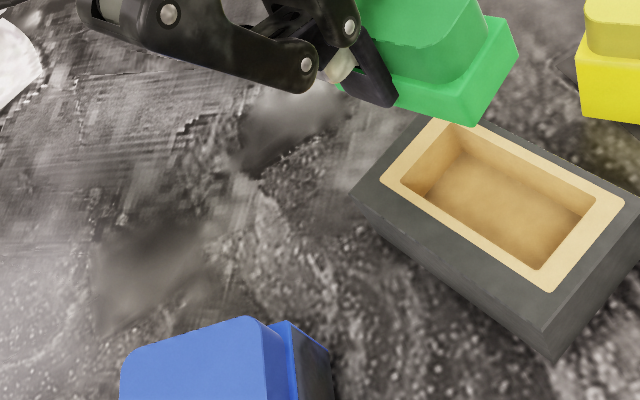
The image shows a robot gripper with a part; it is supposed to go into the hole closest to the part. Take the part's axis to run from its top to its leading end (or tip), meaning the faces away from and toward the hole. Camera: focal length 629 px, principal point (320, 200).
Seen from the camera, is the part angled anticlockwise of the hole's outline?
Yes
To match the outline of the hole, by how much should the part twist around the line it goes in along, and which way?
Clockwise, 9°.
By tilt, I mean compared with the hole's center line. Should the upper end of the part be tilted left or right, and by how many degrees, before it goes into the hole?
Right, 4 degrees
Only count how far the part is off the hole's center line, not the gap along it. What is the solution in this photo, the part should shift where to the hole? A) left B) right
B
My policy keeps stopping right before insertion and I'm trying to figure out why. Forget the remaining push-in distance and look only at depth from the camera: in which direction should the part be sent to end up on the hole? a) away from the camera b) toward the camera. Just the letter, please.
b
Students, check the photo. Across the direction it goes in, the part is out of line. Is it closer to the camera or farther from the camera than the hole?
Farther
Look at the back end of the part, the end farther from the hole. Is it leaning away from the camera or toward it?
Away
